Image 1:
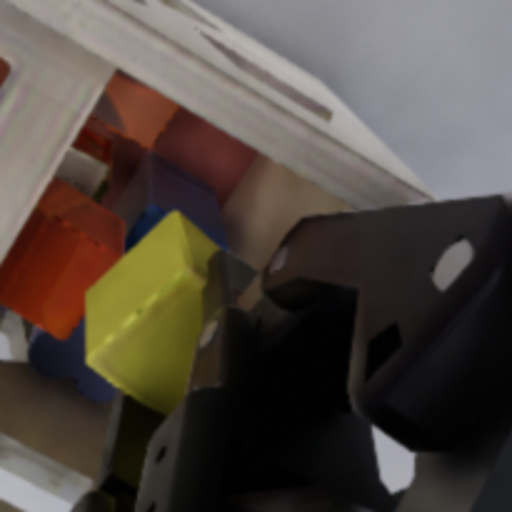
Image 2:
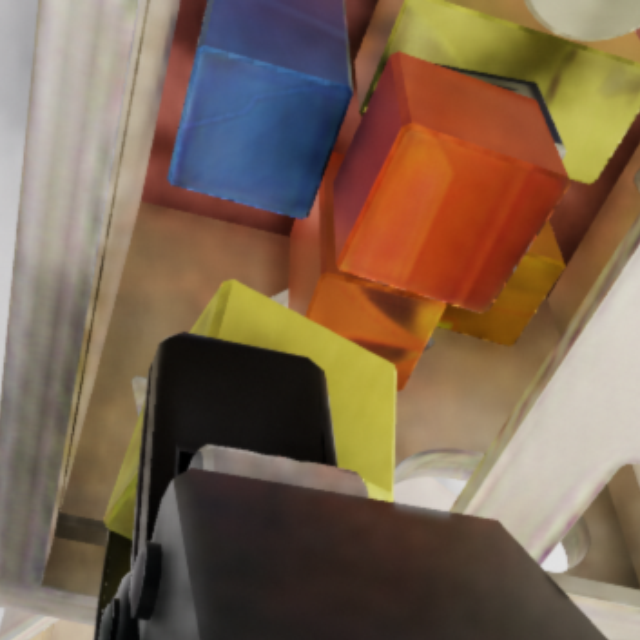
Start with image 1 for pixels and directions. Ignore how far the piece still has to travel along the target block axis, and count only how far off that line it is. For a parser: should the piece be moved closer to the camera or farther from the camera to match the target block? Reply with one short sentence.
It should be moved farther from the camera.

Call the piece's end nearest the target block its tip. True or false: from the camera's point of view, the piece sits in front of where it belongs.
True

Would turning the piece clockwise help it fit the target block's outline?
No.

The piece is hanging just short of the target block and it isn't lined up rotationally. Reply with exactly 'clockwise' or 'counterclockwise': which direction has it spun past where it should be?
clockwise

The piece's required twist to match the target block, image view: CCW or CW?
CCW

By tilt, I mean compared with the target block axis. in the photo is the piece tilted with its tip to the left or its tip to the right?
left

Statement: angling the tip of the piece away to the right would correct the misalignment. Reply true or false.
true

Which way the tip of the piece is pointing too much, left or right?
It points too much to the left.

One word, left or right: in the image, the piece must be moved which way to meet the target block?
left

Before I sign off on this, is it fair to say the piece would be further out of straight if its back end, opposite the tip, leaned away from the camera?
Yes

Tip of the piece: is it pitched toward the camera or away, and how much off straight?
Toward, 4°

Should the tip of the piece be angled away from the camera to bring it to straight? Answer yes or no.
yes
